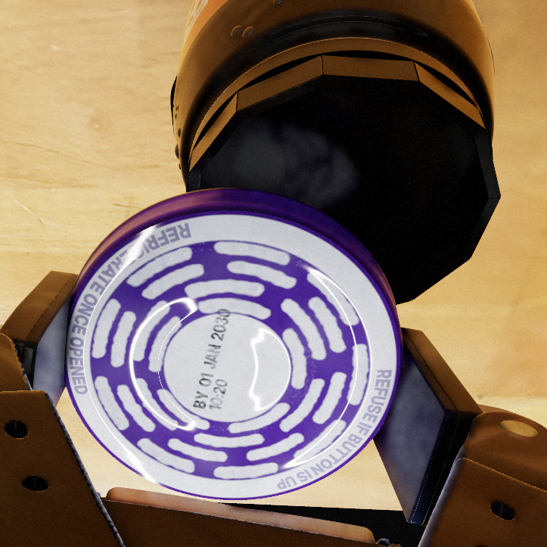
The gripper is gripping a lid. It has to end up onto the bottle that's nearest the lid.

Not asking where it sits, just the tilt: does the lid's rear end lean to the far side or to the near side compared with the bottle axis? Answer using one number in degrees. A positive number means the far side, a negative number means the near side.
-21
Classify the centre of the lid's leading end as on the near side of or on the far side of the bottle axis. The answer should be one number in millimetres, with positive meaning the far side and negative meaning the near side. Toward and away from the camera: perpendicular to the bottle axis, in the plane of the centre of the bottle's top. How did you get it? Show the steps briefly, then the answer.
Leading end at (227,348), bottle at (334,217)
Gap along the axis ≈ 18.8 mm
Pushed straight on, it lands at (231,283)
Its miss has a component of 62.9 px to the far side
Scale that way ≈ 3.57 px/mm
Offset = 62.9 / 3.57 = 17.6 mm
Final answer: 17.6
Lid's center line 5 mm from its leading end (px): (227,361)
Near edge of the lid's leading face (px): (216,187)
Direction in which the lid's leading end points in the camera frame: [0.11, -0.46, 0.88]
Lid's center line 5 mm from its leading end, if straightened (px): (226,368)
